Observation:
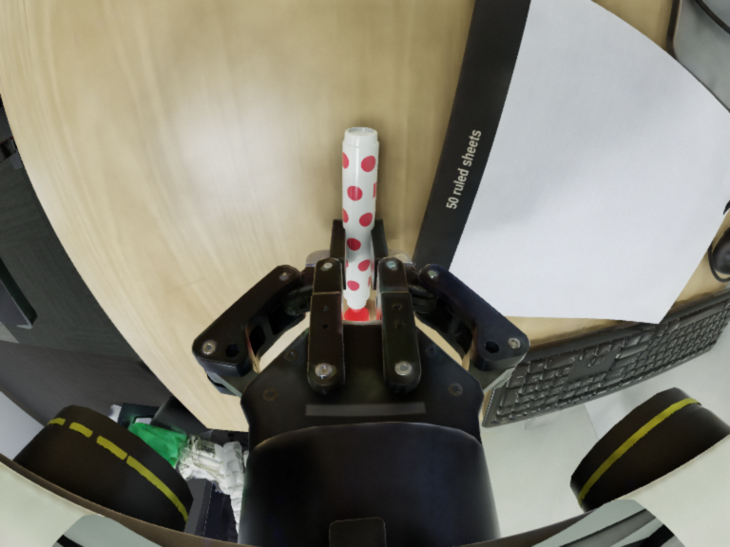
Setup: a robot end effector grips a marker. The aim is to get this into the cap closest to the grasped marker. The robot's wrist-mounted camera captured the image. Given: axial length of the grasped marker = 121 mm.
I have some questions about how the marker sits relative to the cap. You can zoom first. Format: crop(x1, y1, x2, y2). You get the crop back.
crop(310, 250, 410, 350)
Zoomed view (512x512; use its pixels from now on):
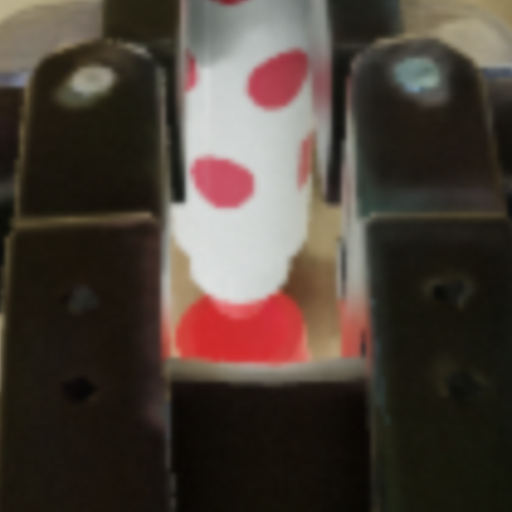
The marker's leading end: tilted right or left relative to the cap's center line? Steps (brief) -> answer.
Leading end at [238, 305]
50 mm back along its center line: [245, 9]
If it were straight, that would be at [177, 11]
The difference has a component of 67.2 px right
At about 8.92 px/mm, that's 67.2 / 8.92 = 7.5 mm
Its back end leans asin(7.5 / 50) = 9° that way, so its leading end points left
Final answer: left
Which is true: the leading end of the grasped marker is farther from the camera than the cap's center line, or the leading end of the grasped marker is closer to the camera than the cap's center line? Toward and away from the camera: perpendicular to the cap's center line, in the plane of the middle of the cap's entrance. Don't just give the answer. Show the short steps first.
Leading end at [238, 305], cap at [239, 332]
Gap along the axis ≈ 3.3 mm
Pushed straight in, it lands at [241, 321]
Its miss has a component of 9.3 px farther from the camera
Scale that way ≈ 5.51 px/mm
Offset = 9.3 / 5.51 = 1.7 mm
Final answer: farther
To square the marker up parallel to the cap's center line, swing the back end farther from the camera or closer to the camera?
farther
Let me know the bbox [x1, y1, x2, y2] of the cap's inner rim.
[190, 295, 288, 370]
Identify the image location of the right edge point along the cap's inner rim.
[288, 321]
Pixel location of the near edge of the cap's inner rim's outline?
[247, 369]
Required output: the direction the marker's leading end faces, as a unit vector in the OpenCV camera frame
[-0.03, 0.75, 0.67]
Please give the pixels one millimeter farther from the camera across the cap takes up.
5.5
